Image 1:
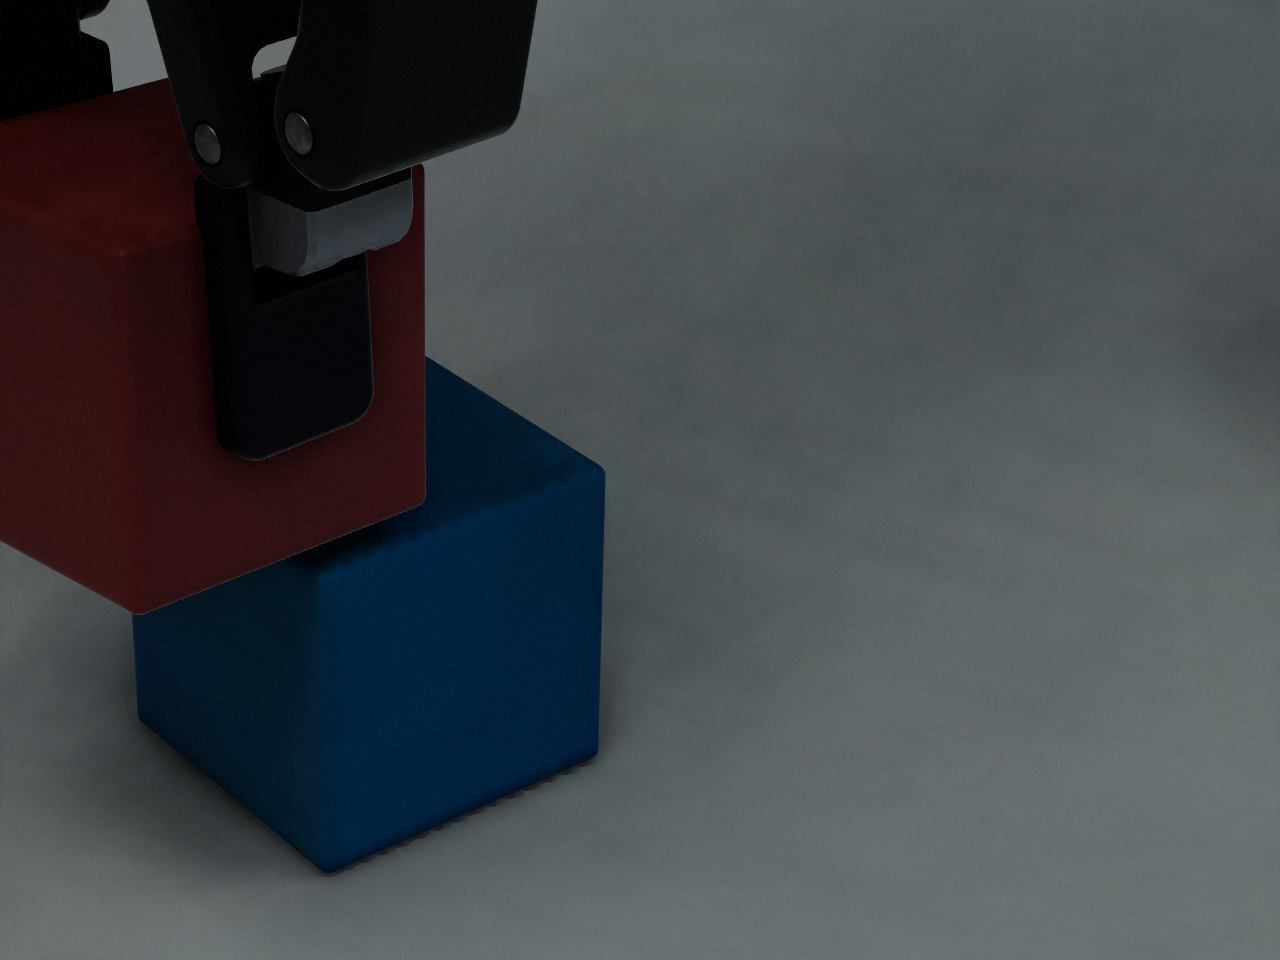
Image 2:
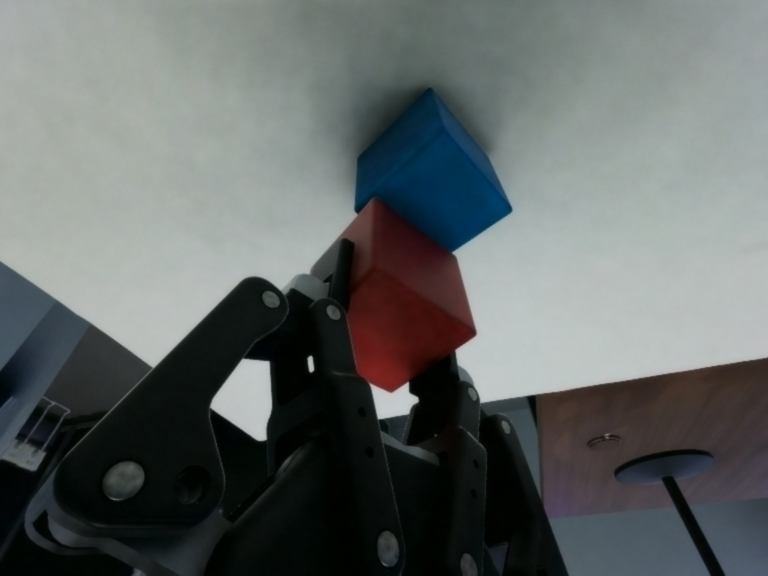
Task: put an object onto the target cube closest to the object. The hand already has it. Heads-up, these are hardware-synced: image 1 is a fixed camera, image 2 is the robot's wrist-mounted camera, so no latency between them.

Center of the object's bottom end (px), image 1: (169, 501)
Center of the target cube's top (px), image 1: (362, 447)
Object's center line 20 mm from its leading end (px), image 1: (164, 364)
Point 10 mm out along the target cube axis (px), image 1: (361, 385)
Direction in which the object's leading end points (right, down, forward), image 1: [-0.02, 0.91, 0.42]
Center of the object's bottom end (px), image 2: (382, 262)
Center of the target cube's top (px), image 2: (434, 211)
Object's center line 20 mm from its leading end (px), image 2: (383, 290)
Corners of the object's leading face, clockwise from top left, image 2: (375, 193), (457, 256), (389, 314), (309, 267)
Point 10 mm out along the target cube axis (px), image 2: (437, 225)
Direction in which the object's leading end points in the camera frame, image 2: [-0.01, -0.66, 0.75]
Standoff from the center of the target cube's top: 3.8 mm
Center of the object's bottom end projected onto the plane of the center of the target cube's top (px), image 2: (382, 256)
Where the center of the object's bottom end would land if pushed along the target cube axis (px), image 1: (171, 526)

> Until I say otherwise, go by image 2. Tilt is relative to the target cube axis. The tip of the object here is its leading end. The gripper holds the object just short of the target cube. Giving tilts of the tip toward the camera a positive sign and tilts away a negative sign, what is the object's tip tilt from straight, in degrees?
-5°

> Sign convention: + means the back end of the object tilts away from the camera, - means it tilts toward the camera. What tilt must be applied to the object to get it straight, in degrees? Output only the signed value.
+5

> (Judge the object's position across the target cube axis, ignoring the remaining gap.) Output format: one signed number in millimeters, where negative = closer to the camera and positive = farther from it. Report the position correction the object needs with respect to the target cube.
-21.8

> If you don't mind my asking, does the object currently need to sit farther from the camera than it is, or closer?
closer

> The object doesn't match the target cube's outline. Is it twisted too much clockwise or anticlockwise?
anticlockwise

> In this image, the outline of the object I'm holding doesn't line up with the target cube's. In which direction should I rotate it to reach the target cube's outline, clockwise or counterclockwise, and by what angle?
Clockwise, 6°.

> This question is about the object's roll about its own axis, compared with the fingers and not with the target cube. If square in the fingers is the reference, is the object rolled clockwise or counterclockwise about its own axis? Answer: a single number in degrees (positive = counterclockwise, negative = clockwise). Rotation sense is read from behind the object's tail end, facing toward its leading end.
2

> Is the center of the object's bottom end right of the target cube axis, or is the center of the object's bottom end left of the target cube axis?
Left

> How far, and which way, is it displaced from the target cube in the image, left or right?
25.2 mm left
